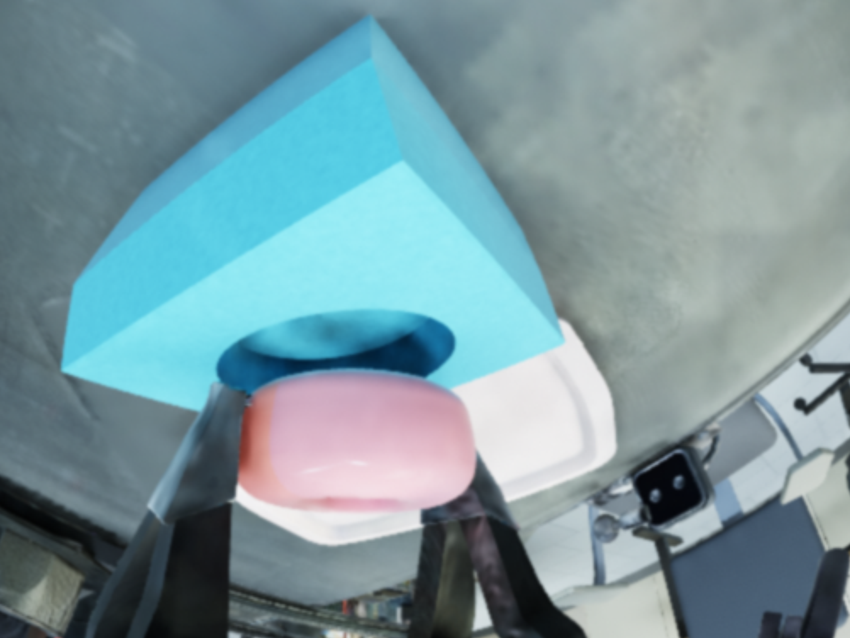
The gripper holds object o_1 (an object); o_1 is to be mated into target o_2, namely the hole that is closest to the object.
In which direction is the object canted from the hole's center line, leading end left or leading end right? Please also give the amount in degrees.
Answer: Right, 8.5°

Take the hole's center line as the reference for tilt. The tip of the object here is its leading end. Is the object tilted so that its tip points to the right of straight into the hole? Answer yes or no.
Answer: yes

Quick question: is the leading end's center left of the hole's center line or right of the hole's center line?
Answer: Right

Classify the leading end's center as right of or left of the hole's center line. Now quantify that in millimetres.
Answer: Right, 3.1 mm
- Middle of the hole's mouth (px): [337, 367]
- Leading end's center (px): [354, 402]
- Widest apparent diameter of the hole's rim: 240 px
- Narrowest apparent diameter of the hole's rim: 91 px
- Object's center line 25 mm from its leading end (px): [353, 499]
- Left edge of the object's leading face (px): [255, 400]
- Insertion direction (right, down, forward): [-0.13, -0.82, 0.55]
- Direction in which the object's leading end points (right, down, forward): [0.02, -0.82, 0.57]
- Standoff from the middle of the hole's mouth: 9.7 mm
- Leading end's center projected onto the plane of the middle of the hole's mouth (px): [349, 367]
